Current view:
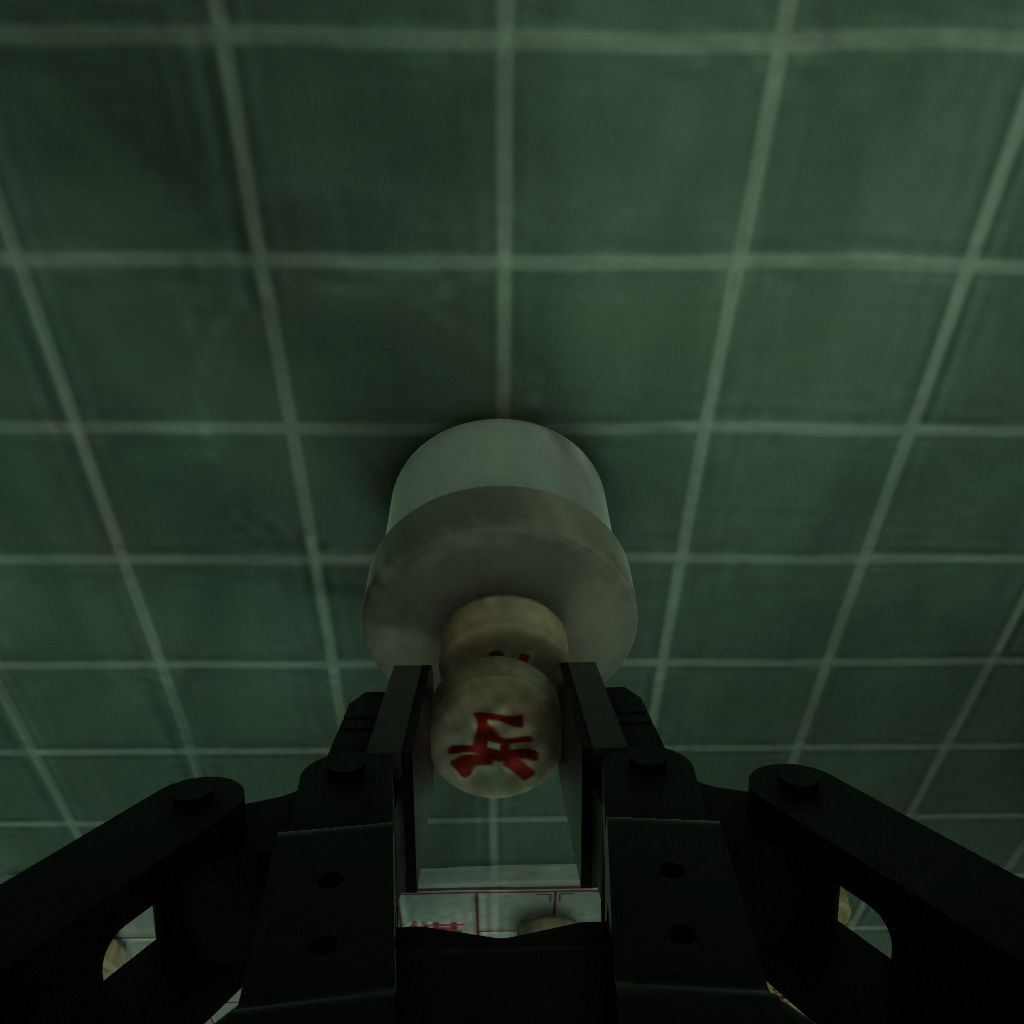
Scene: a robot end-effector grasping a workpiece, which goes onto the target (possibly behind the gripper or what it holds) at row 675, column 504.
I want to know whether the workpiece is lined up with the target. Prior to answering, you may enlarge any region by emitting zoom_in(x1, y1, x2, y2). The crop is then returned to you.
zoom_in(340, 540, 610, 810)
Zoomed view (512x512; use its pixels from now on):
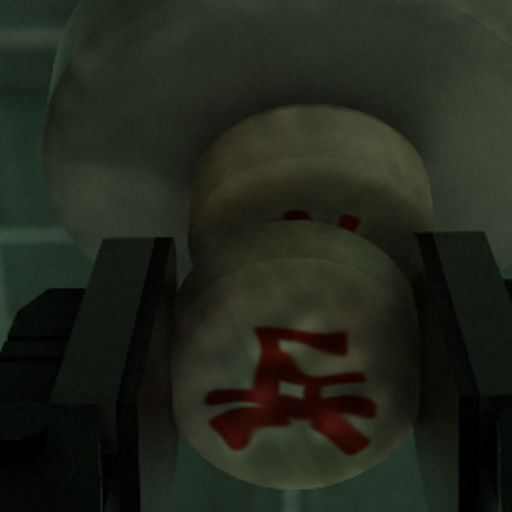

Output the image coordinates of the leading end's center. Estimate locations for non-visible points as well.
(294, 326)

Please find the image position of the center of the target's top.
(311, 256)

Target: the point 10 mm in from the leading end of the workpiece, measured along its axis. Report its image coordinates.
(296, 384)

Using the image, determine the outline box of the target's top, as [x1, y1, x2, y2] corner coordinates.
[187, 168, 432, 335]

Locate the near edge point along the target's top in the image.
(311, 168)

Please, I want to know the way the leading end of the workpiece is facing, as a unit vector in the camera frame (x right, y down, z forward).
[-0.03, -0.31, 0.95]

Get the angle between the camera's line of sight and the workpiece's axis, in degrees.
32 degrees

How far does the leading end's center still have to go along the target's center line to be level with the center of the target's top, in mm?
5.2 mm

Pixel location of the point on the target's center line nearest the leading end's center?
(312, 296)

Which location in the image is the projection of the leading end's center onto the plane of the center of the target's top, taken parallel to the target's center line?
(294, 286)

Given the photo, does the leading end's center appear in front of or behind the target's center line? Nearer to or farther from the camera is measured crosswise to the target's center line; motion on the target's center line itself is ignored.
Behind

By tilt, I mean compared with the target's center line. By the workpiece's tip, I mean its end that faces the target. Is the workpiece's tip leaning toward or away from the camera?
It's leaning away from the camera.

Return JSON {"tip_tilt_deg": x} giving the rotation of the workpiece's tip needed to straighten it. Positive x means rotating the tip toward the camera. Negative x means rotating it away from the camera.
{"tip_tilt_deg": 19}

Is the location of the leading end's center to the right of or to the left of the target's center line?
Left
